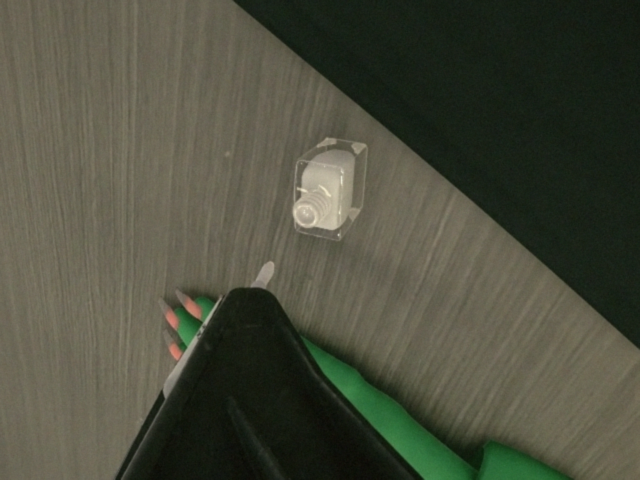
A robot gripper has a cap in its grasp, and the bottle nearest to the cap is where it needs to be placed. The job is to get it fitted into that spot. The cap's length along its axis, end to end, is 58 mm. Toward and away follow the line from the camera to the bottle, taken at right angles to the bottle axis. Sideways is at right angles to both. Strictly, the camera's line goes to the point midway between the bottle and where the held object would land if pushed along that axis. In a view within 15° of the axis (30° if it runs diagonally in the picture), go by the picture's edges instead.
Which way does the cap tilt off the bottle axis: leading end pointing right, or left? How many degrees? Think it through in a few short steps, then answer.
Leading end at (271, 264)
10 mm back along its center line: (261, 282)
If it were straight, that would be at (256, 280)
The difference has a component of 4.6 px right
At about 3.29 px/mm, that's 4.6 / 3.29 = 1.4 mm
Its tail end leans asin(1.4 / 10) = 8° that way, so its leading end points left
Final answer: left, 8°
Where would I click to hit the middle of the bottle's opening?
(305, 215)
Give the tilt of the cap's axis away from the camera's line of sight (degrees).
38°
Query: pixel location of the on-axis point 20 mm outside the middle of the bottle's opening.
(281, 240)
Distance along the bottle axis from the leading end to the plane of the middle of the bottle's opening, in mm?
31.3 mm
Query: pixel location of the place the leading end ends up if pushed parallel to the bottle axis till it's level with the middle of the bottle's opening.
(309, 222)
